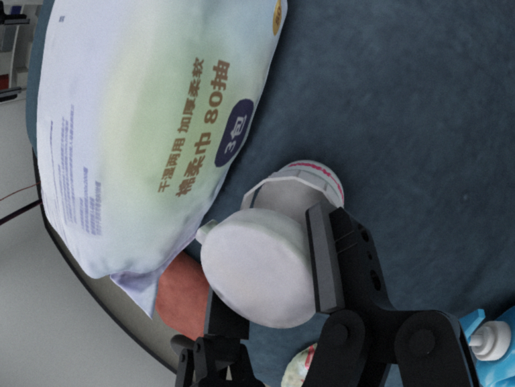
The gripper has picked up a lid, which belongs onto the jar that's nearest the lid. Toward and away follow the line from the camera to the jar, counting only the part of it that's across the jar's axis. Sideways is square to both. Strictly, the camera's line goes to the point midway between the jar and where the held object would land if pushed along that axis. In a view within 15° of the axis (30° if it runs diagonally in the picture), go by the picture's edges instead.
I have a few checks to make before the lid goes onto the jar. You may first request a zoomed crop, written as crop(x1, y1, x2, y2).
crop(190, 120, 420, 350)
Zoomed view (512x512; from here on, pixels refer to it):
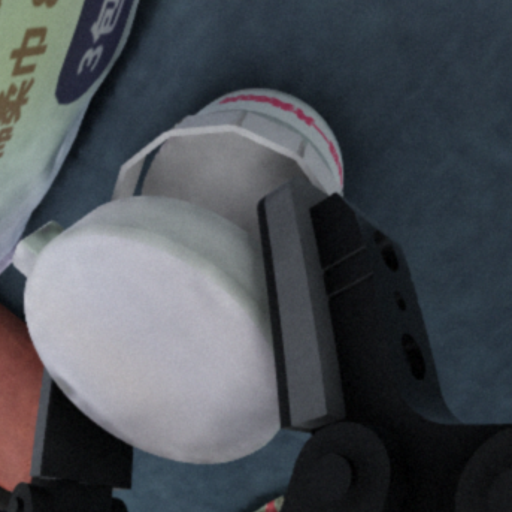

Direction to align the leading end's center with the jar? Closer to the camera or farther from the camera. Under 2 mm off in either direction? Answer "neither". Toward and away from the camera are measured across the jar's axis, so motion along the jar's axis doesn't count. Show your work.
Leading end at [175, 321], jar at [218, 245]
Gap along the axis ≈ 15.1 mm
Pushed straight on, it lands at [199, 280]
Its miss has a component of 40.0 px farther from the camera
Scale that way ≈ 3.9 px/mm
Offset = 40.0 / 3.9 = 10.3 mm
Answer: Closer

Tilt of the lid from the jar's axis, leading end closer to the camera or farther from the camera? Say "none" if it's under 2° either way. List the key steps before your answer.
If it were straight, the lid would be seen about 43° from end-on
It's seen about 47° from end-on
Its back end leans 47 - 43 = 4° farther from the camera, so its leading end points closer to the camera
Answer: Closer

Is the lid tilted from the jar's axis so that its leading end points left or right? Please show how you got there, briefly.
Leading end at [175, 321]
10 mm back along its center line: [150, 353]
If it were straight, that would be at [155, 354]
The difference has a component of 5.3 px left
At about 5.64 px/mm, that's 5.3 / 5.64 = 0.9 mm
Its back end leans asin(0.9 / 10) = 5° that way, so its leading end points right
Answer: Right

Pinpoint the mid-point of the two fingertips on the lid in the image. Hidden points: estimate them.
[183, 296]
